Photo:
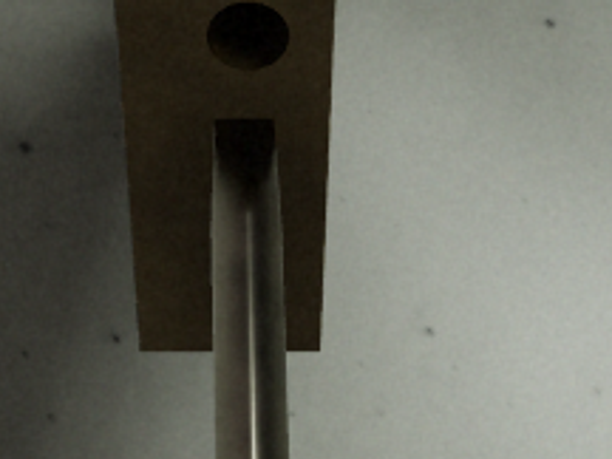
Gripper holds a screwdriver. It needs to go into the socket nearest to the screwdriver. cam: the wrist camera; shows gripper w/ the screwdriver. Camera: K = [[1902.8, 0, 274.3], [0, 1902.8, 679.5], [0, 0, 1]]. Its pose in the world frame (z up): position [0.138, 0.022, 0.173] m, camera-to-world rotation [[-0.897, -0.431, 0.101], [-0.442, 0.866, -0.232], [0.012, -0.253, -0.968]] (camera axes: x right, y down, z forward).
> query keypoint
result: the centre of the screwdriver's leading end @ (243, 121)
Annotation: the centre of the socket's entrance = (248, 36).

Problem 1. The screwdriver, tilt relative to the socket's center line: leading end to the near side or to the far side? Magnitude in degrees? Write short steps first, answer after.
Leading end at (243, 121)
20 mm back along its center line: (249, 359)
If it were straight, that would be at (243, 332)
The difference has a component of 29.2 px to the far side
At about 10.56 px/mm, that's 29.2 / 10.56 = 2.8 mm
Its tail end leans asin(2.8 / 20) = 8° that way, so its leading end points to the near side
Final answer: Near side, 8°
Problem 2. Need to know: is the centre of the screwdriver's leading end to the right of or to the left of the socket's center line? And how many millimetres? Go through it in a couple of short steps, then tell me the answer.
Leading end at (243, 121), socket at (248, 36)
Gap along the axis ≈ 2.3 mm
Pushed straight in, it lands at (244, 98)
Its miss has a component of 4.0 px left
Scale that way ≈ 14.35 px/mm
Offset = 4.0 / 14.35 = 0.3 mm
Final answer: Left, 0.3 mm
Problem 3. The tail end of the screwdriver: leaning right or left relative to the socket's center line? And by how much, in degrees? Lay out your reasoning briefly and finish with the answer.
Leading end at (243, 121)
20 mm back along its center line: (249, 359)
If it were straight, that would be at (243, 332)
The difference has a component of 6.2 px right
At about 15.35 px/mm, that's 6.2 / 15.35 = 0.4 mm
Its tail end leans asin(0.4 / 20) = 1° that way, so its leading end points left
Final answer: Right, 1°
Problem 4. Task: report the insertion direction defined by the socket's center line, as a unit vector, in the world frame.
[0.42, -0.85, -0.31]
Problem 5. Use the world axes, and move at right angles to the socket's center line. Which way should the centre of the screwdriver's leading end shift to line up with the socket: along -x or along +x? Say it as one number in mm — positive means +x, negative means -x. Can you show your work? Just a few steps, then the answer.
Move right ≈ 0.3 mm, along [-0.90, -0.44, 0.00]
Move to the far side ≈ -5.3 mm, along [-0.13, 0.28, -0.95]
x: 0.3 × -0.9 + -5.3 × -0.13 = 0.4 mm
Final answer: 0.4
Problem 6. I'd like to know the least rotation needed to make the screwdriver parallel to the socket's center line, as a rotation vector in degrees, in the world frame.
[7, 4, -1]
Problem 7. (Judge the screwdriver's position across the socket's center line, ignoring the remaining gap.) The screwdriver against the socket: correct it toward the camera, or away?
toward the camera
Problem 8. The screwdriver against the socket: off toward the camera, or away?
away
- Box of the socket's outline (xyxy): [206, 2, 289, 70]
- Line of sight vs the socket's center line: 39°
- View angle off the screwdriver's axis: 49°
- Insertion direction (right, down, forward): [-0.01, -0.84, 0.54]
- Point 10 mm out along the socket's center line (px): (248, 136)
